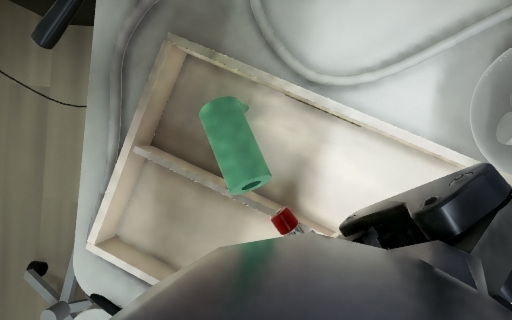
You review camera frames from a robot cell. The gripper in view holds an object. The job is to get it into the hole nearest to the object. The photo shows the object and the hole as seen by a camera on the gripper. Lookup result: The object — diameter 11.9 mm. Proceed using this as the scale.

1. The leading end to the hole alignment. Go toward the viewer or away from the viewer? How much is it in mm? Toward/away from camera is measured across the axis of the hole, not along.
Unclear from this view: somewhere between 8.0 mm away and 20.0 mm away. A closer look or another angle would help.

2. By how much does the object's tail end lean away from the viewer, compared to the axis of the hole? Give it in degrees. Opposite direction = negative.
16

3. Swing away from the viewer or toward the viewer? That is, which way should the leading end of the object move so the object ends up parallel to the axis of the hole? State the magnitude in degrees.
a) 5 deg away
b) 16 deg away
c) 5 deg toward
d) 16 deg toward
b

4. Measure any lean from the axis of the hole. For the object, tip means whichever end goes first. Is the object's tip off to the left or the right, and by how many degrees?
The left, 14°

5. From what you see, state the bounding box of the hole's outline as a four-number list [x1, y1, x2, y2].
[241, 180, 261, 190]

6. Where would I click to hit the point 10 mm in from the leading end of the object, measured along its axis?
[288, 226]

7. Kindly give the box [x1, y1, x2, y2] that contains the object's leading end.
[268, 204, 286, 218]

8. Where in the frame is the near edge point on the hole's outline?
[250, 183]

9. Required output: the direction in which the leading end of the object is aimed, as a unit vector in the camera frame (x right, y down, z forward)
[-0.60, -0.80, 0.00]

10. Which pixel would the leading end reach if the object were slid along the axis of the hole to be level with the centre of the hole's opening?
[260, 173]
